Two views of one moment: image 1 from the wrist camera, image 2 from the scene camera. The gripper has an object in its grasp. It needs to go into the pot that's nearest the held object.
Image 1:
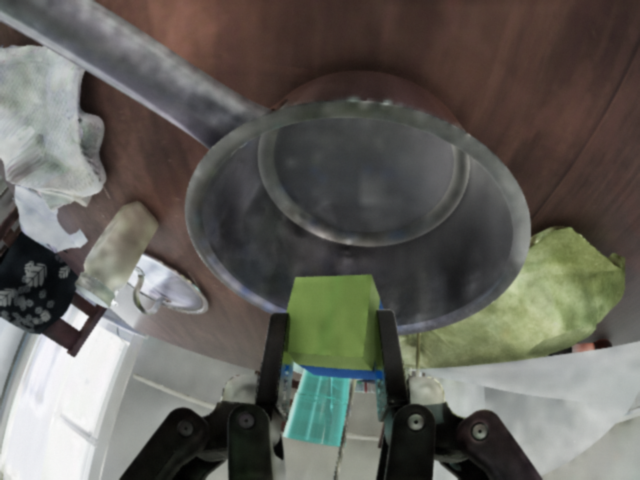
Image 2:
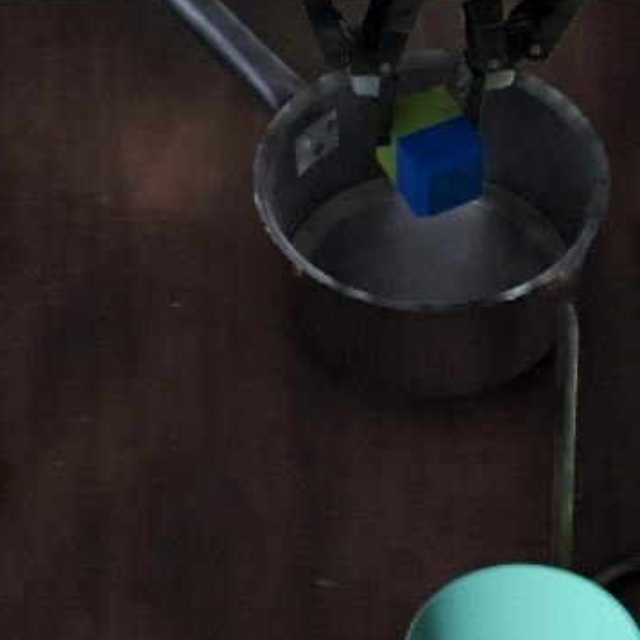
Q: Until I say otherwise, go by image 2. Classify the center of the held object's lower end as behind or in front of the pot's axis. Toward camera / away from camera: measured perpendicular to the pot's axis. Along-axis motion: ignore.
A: in front
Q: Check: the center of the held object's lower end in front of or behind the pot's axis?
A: in front
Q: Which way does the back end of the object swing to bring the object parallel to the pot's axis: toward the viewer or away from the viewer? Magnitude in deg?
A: 1° away
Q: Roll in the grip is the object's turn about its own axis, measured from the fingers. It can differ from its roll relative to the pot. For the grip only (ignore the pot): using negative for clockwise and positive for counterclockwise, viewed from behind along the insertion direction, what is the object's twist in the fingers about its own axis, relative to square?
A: 16°
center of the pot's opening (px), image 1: (351, 274)
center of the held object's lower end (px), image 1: (345, 299)
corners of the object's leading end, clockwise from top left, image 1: (295, 276), (371, 274), (386, 317), (326, 317)
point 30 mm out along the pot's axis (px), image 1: (342, 338)
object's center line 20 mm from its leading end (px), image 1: (338, 341)
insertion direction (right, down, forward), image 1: [0.17, -0.76, 0.62]
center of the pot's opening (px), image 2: (430, 176)
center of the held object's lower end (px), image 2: (430, 177)
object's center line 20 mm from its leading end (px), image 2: (431, 146)
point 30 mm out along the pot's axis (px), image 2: (431, 129)
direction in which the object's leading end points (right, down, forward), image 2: [0.09, 0.67, 0.73]
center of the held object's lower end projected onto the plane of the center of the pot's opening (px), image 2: (430, 190)
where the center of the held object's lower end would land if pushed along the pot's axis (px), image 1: (347, 283)
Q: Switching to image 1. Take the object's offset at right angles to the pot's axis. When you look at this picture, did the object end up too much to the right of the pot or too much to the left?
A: left
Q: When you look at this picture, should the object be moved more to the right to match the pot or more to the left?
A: right
